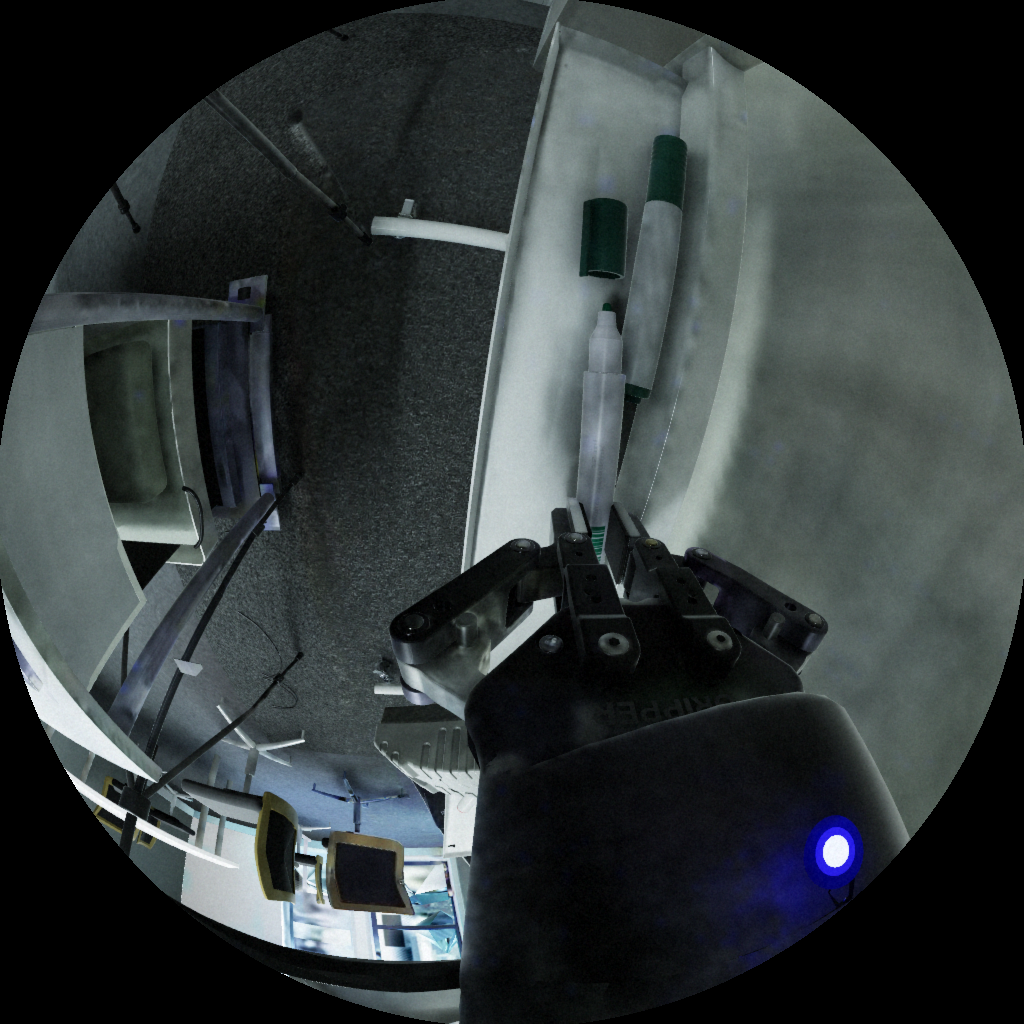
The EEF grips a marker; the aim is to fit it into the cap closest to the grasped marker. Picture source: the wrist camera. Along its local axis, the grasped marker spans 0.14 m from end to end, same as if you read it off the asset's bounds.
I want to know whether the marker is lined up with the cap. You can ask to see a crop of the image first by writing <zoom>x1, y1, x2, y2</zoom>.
<zoom>560, 230, 700, 370</zoom>
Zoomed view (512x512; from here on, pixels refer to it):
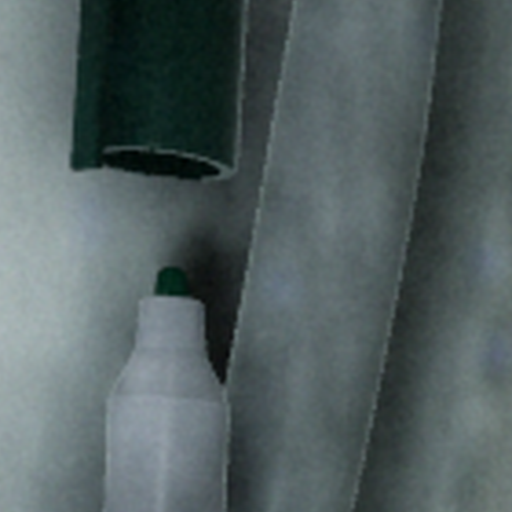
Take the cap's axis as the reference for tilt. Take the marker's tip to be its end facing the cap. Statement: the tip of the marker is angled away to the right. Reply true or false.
false
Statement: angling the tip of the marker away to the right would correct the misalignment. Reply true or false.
true
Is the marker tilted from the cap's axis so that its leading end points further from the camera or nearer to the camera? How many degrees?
Further, 4°
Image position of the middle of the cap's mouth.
(159, 164)
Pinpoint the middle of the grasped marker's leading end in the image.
(172, 267)
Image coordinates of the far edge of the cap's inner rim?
(158, 175)
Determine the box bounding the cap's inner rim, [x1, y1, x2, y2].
[97, 150, 220, 177]
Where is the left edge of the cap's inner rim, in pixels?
(96, 157)
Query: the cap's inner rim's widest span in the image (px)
124 px
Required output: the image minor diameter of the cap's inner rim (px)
24 px
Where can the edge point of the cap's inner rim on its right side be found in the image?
(221, 172)
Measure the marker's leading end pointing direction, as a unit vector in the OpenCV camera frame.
[0.01, -0.92, -0.39]
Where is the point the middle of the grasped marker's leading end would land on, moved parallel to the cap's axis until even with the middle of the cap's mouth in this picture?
(180, 166)
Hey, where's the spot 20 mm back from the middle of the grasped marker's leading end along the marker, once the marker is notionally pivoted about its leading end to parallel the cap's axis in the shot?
(156, 435)
